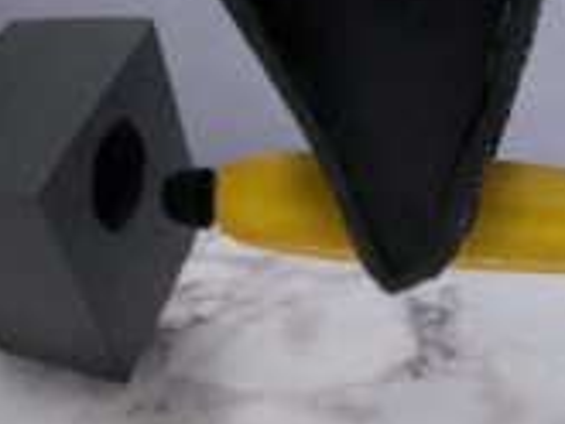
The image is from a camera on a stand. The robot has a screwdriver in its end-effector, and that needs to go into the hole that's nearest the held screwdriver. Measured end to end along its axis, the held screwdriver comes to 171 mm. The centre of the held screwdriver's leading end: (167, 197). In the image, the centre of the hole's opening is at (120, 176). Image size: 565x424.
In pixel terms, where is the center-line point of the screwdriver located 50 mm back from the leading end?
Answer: (420, 210)
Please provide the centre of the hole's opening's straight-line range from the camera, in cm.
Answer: 14.4 cm
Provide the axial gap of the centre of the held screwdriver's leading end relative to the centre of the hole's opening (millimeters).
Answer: 10.6 mm
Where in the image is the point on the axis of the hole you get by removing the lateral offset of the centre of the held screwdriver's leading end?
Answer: (167, 182)
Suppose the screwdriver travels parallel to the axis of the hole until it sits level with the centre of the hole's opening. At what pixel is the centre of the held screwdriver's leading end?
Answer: (120, 191)
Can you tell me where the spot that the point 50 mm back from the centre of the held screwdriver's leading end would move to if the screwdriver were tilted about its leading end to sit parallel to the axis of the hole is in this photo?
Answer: (419, 234)
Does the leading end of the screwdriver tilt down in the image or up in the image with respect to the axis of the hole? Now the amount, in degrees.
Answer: down, 5 deg
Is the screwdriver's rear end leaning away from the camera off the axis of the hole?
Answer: no
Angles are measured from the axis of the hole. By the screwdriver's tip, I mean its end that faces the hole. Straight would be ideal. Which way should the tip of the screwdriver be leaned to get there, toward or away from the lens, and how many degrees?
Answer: Toward the lens, 2°
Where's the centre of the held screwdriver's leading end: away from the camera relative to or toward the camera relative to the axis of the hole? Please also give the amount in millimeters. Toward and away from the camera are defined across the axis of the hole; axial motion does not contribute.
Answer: away, 1.0 mm
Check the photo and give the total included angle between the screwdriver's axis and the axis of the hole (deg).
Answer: 5 deg
